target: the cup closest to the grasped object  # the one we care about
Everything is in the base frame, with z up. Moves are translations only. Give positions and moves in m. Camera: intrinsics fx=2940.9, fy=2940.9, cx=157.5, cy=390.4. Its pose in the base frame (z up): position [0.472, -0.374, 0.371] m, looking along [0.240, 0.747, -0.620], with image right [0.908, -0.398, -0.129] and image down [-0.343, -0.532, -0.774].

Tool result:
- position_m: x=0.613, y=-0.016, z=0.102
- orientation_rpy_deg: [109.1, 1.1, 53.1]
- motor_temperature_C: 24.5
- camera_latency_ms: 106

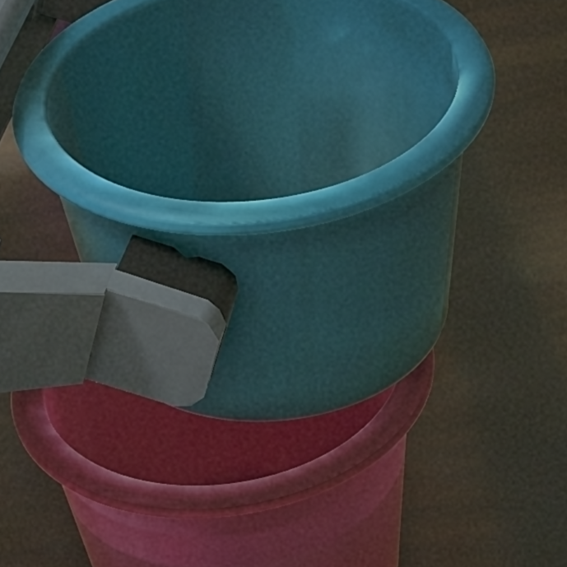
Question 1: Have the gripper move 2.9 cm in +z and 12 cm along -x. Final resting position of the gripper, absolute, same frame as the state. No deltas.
x=0.493, y=-0.016, z=0.131

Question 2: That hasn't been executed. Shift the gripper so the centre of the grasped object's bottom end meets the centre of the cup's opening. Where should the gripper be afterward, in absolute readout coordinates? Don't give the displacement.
x=0.603, y=-0.013, z=0.094
